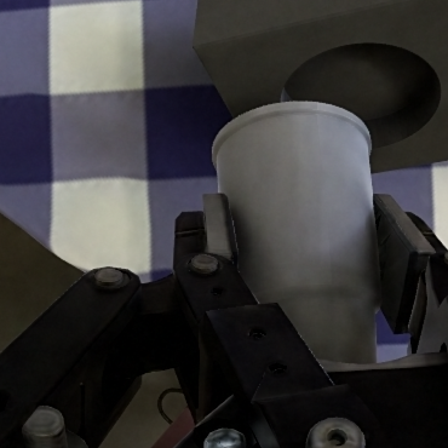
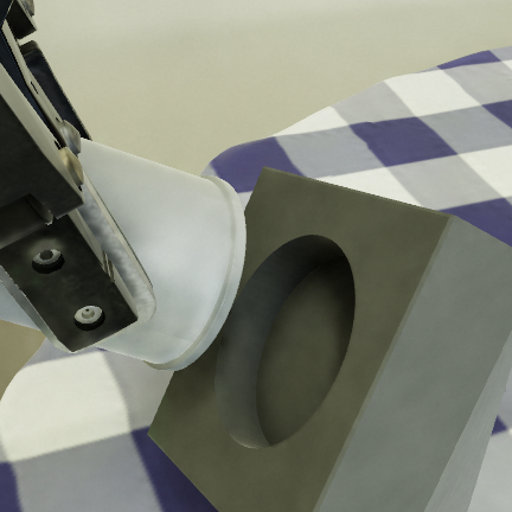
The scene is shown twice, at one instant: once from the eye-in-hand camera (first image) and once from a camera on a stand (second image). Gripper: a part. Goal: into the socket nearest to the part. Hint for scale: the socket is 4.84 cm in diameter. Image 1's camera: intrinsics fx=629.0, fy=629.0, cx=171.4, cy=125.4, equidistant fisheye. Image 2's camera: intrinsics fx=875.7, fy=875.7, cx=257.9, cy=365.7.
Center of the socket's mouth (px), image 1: (361, 101)
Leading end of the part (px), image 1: (291, 149)
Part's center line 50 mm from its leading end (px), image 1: (304, 319)
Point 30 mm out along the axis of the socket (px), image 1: (369, 187)
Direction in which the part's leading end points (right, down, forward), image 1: [0.03, -0.82, 0.58]
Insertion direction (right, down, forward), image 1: [0.11, -0.78, 0.61]
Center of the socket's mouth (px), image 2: (278, 339)
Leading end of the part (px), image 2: (188, 274)
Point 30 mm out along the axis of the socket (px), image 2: (160, 294)
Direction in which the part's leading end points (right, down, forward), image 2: [0.80, 0.20, 0.57]
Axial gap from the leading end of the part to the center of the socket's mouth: 16 mm
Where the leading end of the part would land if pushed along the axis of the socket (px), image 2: (245, 297)
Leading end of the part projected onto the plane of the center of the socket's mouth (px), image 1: (290, 105)

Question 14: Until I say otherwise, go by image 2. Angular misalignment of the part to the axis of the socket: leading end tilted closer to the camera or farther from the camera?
Farther

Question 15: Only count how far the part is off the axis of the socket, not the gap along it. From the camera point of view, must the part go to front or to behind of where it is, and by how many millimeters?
To front, 20 mm

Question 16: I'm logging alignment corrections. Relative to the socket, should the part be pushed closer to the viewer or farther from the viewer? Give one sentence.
It should be pushed closer to the viewer.

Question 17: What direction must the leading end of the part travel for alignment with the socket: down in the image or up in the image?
Down

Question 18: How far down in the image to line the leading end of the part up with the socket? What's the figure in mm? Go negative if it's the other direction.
6
